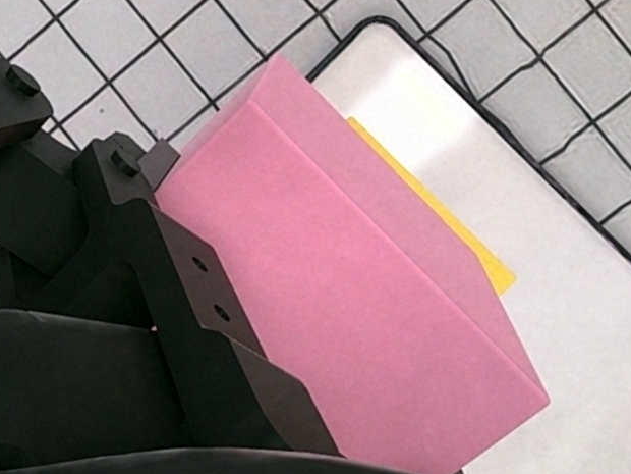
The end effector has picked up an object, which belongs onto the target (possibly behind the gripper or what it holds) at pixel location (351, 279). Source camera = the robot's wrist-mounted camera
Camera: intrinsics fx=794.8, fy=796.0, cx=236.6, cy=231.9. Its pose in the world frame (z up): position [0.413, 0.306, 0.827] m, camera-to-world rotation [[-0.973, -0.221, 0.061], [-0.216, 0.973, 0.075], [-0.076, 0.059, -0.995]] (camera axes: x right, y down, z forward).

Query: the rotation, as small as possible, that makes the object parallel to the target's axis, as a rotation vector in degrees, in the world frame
[15, 1, 0]

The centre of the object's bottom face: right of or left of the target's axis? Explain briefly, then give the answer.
Leading end at (276, 251), target at (351, 279)
Gap along the axis ≈ 43.7 mm
Pushed straight on, it lands at (280, 239)
Its miss has a component of 70.7 px left
Scale that way ≈ 3.29 px/mm
Offset = 70.7 / 3.29 = 21.5 mm
Final answer: Left

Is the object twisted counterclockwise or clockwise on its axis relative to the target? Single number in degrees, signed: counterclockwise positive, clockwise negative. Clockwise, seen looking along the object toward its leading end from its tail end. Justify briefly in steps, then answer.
Across its leading end, its midline runs from (176, 153) to (372, 343)
Matched to the target, that would run from (174, 155) to (374, 342)
So it's rolled about 1° clockwise
Final answer: -1

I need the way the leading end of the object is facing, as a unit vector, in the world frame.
[0.02, -0.27, -0.96]

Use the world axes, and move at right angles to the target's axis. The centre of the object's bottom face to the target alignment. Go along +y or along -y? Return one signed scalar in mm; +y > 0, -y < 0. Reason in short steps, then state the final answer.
Move right ≈ 21.5 mm, along [-0.98, -0.22, 0.00]
Move down in the image ≈ 12.1 mm, along [-0.22, 0.98, 0.00]
y: 21.5 × -0.22 + 12.1 × 0.98 = 7.1 mm
Final answer: 7.1

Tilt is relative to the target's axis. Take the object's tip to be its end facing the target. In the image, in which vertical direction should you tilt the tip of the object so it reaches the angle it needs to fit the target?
Down

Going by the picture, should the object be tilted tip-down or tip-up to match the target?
tip-down

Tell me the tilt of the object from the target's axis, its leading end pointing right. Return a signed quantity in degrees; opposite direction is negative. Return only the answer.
2

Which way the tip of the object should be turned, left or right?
It should be turned to the left.

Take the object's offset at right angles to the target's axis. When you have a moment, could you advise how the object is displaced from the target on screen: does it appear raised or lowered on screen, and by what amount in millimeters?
Raised, 12.1 mm

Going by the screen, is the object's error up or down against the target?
The error is up on the screen.

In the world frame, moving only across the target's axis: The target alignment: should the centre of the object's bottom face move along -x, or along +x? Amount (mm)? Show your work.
Move right ≈ 21.5 mm, along [-0.98, -0.22, 0.00]
Move down in the image ≈ 12.1 mm, along [-0.22, 0.98, 0.00]
x: 21.5 × -0.98 + 12.1 × -0.22 = -23.7 mm
Final answer: -x, 23.7 mm
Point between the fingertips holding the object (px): (266, 302)
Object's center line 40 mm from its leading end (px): (264, 318)
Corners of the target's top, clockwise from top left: (351, 112), (520, 279), (350, 442), (187, 279)
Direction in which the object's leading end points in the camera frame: [0.11, -0.32, 0.94]
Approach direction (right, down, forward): [0.08, -0.06, 1.00]
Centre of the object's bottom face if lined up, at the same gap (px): (362, 300)
